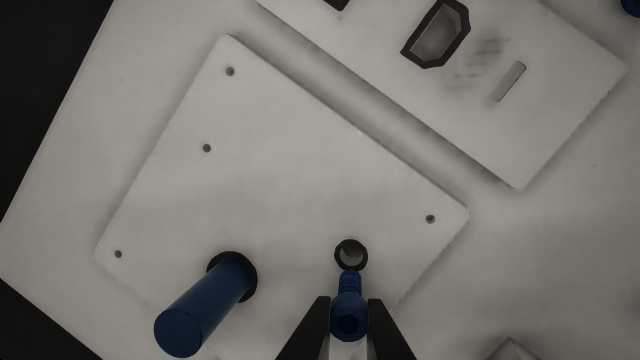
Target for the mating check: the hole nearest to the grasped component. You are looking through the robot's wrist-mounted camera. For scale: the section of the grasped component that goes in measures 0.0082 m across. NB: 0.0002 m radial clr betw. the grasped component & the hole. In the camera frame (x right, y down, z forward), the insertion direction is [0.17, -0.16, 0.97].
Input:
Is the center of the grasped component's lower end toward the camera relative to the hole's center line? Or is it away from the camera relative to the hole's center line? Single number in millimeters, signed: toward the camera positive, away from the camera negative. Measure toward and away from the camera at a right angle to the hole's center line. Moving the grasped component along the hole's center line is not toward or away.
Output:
-7.6
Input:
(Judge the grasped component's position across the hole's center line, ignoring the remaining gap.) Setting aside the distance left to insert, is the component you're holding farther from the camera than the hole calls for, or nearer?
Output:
Farther
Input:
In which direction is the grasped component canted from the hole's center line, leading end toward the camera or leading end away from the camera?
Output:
toward
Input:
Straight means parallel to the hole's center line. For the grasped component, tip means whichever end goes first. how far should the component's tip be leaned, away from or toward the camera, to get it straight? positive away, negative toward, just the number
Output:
+4°
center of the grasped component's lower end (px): x=350, y=278
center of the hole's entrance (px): x=351, y=255
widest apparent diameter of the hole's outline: 24 px
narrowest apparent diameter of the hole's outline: 22 px
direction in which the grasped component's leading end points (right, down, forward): [0.10, -0.25, 0.96]
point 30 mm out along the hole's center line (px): x=341, y=290
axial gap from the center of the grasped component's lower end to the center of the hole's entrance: 2.6 mm
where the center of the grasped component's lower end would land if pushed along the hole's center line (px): x=351, y=275
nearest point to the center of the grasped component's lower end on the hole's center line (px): x=350, y=258
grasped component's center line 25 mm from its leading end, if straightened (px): x=342, y=310
